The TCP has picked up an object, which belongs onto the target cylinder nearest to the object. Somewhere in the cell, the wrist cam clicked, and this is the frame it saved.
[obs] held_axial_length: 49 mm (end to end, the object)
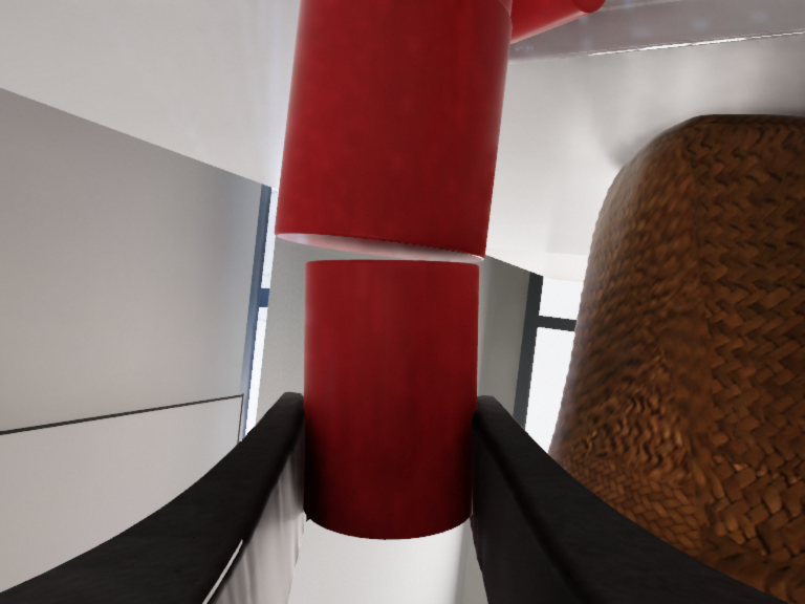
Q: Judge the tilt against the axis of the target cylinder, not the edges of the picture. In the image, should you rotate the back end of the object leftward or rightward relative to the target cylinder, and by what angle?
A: Leftward, 6°
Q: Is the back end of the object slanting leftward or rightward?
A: It slants rightward.
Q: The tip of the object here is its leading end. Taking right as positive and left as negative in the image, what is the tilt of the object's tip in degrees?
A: -6°
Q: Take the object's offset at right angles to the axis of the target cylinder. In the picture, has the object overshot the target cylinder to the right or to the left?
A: It has overshot to the right.
